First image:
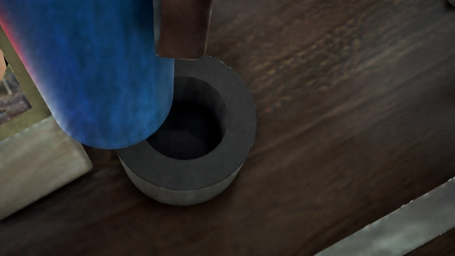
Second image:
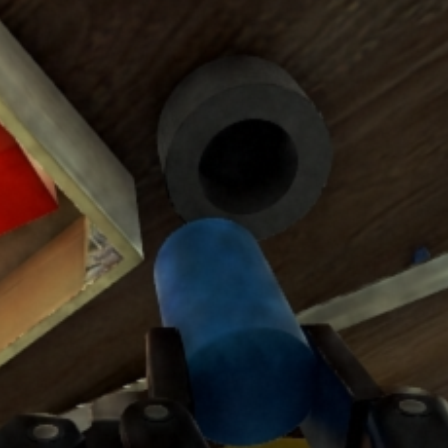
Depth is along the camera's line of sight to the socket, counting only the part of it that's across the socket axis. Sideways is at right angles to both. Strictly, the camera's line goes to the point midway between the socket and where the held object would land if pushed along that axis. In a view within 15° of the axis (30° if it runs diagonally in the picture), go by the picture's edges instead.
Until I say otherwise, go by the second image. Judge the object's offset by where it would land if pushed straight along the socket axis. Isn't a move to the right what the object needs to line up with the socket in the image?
Yes

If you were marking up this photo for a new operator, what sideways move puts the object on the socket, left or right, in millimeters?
Right, 19.6 mm

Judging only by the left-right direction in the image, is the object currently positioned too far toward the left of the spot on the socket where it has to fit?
Yes

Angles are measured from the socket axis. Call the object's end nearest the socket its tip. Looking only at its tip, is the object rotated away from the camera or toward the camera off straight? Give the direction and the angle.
Away from the camera, 3°

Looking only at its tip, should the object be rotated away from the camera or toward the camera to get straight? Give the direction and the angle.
Toward the camera, 3°

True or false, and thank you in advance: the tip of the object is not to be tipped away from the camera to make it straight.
True

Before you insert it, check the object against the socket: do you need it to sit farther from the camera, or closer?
Closer

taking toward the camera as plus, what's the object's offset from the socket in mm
-4.4 mm

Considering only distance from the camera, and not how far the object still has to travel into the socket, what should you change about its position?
Move it closer to the camera

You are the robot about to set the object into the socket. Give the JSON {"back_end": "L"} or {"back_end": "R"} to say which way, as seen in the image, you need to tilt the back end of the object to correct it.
{"back_end": "L"}

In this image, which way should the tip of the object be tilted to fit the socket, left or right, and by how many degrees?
Right, 2 degrees
